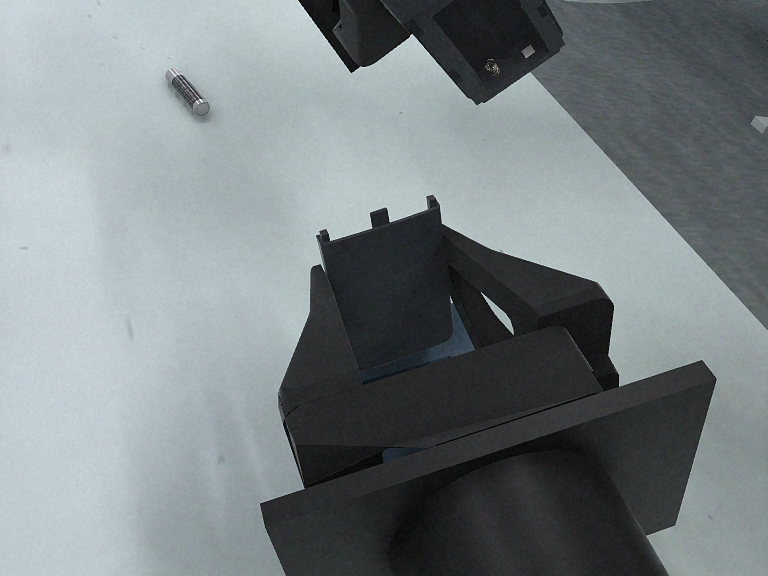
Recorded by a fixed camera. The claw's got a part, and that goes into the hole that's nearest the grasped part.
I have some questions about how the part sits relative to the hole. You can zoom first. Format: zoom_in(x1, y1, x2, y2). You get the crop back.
zoom_in(320, 180, 600, 460)
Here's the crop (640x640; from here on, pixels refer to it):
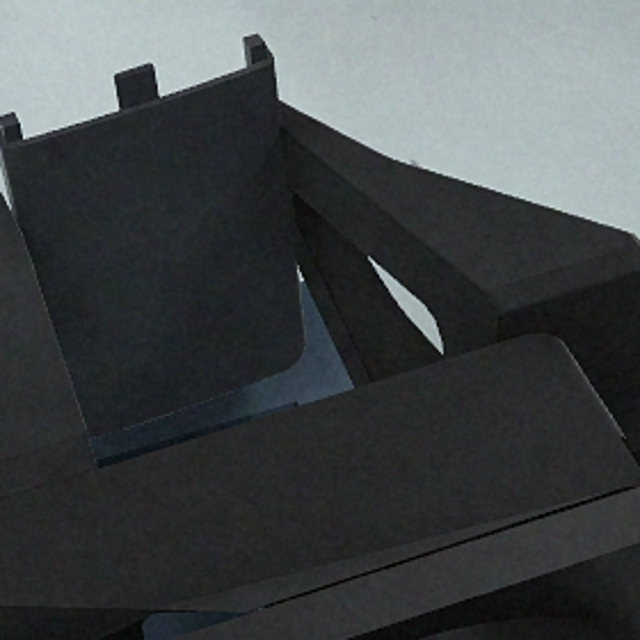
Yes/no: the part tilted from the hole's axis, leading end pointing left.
no
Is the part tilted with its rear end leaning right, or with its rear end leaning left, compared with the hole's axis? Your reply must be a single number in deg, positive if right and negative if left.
-9
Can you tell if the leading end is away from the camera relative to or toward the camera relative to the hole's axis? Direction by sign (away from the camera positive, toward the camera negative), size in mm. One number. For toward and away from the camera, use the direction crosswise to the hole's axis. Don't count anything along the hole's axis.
+3.0
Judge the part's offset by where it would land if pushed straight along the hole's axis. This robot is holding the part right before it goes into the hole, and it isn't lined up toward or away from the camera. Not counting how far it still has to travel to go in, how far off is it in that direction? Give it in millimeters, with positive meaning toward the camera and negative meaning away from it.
-3.0 mm
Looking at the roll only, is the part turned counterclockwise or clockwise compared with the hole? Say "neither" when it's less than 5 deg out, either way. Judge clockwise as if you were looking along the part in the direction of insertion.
neither
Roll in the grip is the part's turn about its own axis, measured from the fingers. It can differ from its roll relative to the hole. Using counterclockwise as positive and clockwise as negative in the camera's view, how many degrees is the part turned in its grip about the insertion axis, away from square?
+2°
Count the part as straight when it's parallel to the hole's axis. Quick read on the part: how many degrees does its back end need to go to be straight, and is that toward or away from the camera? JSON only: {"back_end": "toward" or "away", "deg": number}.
{"back_end": "toward", "deg": 10}
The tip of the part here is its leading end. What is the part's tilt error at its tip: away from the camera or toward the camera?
The tip is off by 10° toward the camera.
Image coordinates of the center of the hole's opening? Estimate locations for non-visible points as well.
(189, 453)
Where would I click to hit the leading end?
(189, 396)
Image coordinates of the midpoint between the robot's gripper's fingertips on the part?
(132, 179)
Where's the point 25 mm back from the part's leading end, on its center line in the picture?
(167, 276)
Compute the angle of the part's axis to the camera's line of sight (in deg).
43
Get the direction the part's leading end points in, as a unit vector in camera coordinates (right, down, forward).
[0.14, 0.73, 0.67]
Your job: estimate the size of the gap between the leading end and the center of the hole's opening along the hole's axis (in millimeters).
11.5
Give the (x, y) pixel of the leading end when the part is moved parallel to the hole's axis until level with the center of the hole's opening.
(186, 436)
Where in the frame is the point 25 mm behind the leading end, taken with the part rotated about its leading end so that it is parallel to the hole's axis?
(194, 298)
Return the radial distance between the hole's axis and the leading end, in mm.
3.0
